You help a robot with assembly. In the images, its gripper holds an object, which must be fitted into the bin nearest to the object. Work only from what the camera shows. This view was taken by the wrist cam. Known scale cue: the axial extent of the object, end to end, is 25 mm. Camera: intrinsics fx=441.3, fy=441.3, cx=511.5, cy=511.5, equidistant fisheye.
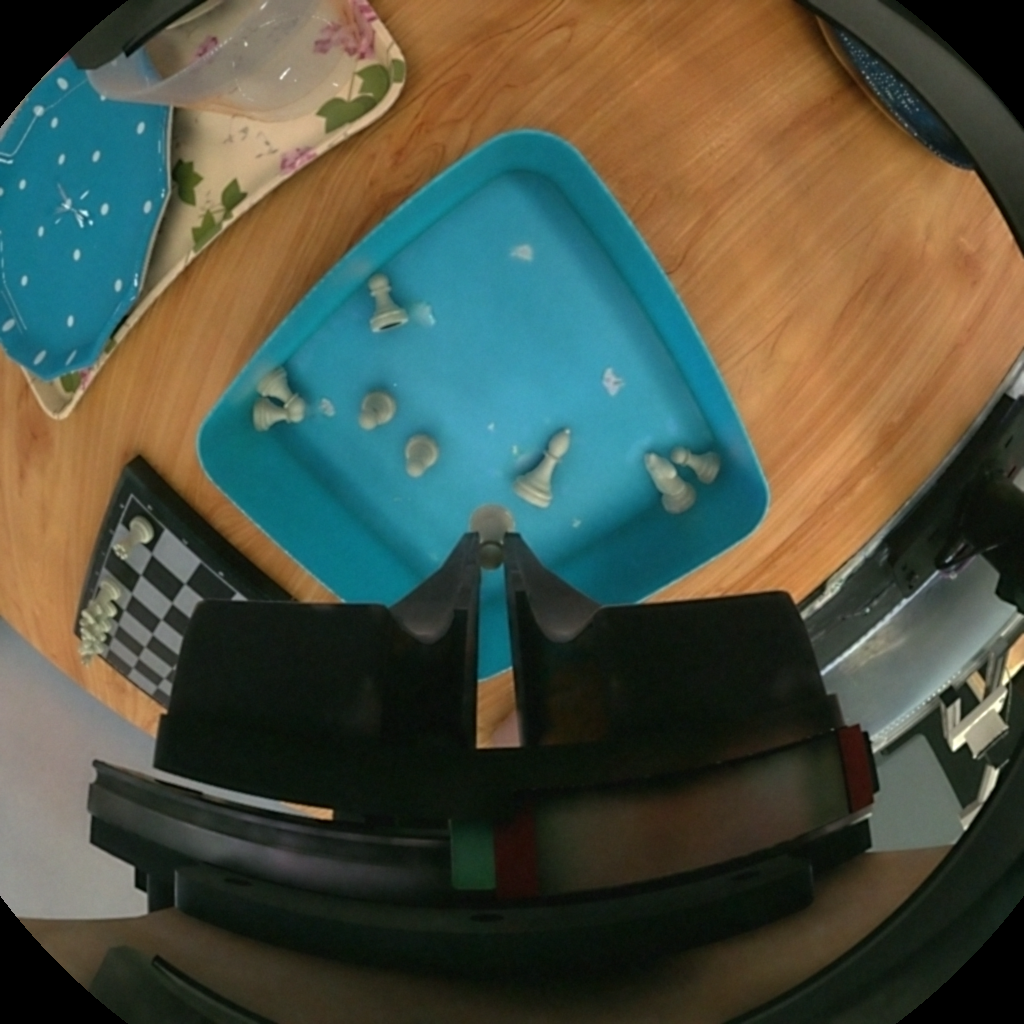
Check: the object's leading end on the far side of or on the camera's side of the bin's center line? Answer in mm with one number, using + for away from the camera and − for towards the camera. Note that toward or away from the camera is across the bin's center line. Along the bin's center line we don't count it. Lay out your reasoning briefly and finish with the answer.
Leading end at (492,521), bin at (486,480)
Gap along the axis ≈ 5.2 mm
Pushed straight in, it lands at (492,513)
Its miss has a component of 33.6 px away from the camera
Scale that way ≈ 2.38 px/mm
Offset = 33.6 / 2.38 = 14.1 mm
Final answer: 14.1
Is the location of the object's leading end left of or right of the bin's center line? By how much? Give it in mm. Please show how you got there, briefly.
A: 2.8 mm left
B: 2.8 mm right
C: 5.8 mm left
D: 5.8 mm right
Leading end at (492,521), bin at (486,480)
Gap along the axis ≈ 5.2 mm
Pushed straight in, it lands at (492,513)
Its miss has a component of 7.6 px right
Scale that way ≈ 2.73 px/mm
Offset = 7.6 / 2.73 = 2.8 mm
Final answer: B
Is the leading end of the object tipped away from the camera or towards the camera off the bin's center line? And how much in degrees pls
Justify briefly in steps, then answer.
If it were straight, the object would be seen about 33° from end-on
It's seen about 36° from end-on
Its rear end leans 36 - 33 = 3° away from the camera, so its leading end points towards the camera
Final answer: 3° towards
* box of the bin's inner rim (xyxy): [186, 112, 777, 689]
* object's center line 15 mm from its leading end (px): (491,547)
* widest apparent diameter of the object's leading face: 45 px
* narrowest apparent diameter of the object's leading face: 36 px
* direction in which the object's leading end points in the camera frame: [-0.01, -0.57, 0.82]
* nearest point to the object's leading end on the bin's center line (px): (485,486)
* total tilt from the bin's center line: 3°
